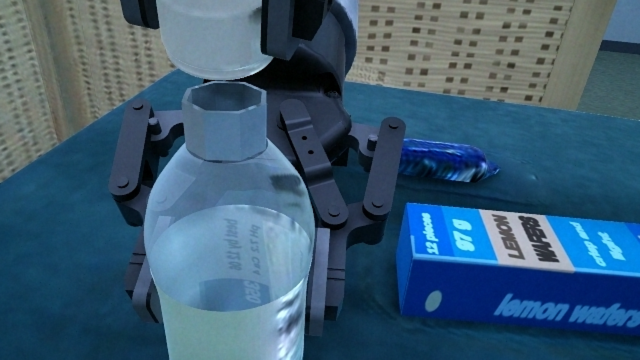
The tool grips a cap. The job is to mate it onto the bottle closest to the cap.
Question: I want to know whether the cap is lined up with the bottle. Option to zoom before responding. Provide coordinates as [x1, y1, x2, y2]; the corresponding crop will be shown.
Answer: [130, 0, 300, 170]
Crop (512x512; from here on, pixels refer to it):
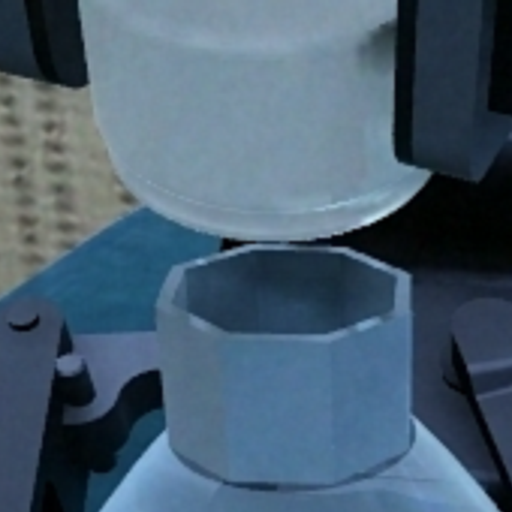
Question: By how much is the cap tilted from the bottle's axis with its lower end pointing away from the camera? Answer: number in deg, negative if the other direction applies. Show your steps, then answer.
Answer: If it were straight, the cap would be seen about 73° from end-on
It's seen about 55° from end-on
Its top leans 73 - 55 = 18° toward the camera, so its lower end points away from the camera
Answer: 18
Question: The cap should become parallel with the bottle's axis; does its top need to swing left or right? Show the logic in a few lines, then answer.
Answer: Lower end at [277, 139]
10 mm back along its center line: [269, 42]
If it were straight, that would be at [271, 27]
The difference has a component of 3.1 px left
At about 11.63 px/mm, that's 3.1 / 11.63 = 0.3 mm
Its top leans asin(0.3 / 10) = 2° that way, so its lower end points right
Answer: Right
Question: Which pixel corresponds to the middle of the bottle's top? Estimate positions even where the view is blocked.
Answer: [287, 288]
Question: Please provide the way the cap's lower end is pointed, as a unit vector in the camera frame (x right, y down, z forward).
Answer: [-0.09, 0.63, 0.77]
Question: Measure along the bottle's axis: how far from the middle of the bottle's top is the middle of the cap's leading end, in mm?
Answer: 14.8 mm
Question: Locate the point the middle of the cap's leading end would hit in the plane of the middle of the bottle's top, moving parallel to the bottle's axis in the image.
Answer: [285, 289]
